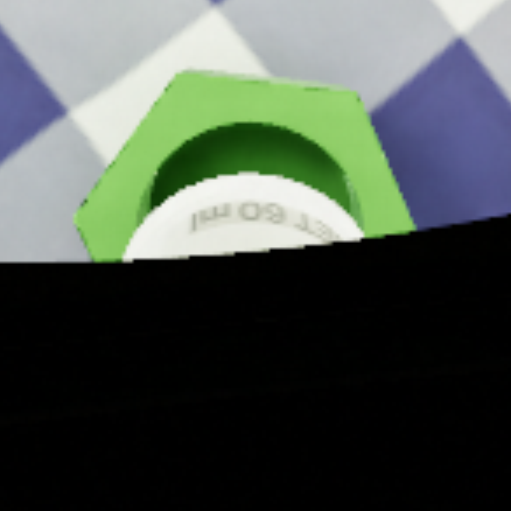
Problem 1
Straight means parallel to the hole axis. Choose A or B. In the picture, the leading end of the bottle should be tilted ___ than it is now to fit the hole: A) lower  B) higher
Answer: A
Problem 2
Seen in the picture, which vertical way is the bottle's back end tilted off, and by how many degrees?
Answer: Down, 14°
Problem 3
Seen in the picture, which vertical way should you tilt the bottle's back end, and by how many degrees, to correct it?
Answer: Up, 14°
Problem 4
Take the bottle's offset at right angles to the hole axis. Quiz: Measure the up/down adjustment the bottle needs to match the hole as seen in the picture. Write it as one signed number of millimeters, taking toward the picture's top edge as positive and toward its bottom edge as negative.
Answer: +4.8 mm
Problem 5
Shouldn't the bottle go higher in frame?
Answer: Yes
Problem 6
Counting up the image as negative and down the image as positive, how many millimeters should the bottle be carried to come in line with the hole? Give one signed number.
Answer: -4.8 mm
